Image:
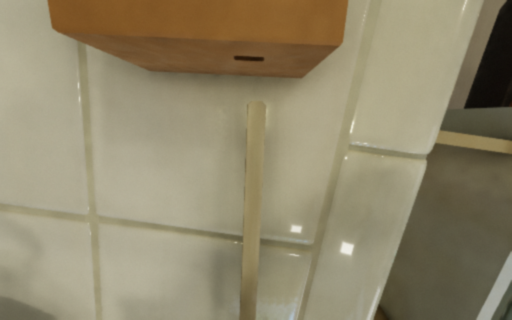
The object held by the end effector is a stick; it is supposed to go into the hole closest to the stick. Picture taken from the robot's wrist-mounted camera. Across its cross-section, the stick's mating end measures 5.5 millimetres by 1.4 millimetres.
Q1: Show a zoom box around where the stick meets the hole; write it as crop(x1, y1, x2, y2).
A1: crop(140, 10, 350, 220)
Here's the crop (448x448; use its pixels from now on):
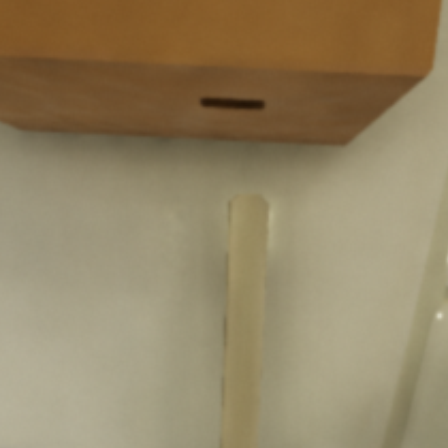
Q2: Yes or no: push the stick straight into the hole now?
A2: No. Tilt the stick's tail end 5° away from the camera, pivoting on its leading end. Turn it 6° counterclockwise, as seen from its tail end. Move the stick 3 mm left. Then slide it straight in.
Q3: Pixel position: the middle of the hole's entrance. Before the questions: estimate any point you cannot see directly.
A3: (232, 103)
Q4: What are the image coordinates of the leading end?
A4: (249, 194)
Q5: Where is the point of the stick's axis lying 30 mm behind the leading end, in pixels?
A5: (238, 414)
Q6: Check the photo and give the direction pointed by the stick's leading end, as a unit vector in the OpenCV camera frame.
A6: [0.05, -0.99, -0.14]
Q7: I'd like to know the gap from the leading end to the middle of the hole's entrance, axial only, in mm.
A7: 11 mm
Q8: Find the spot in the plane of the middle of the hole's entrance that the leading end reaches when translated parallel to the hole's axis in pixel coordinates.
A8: (253, 105)
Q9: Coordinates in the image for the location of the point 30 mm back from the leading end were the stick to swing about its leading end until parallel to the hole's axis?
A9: (240, 407)
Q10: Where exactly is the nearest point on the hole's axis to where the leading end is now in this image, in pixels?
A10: (229, 193)
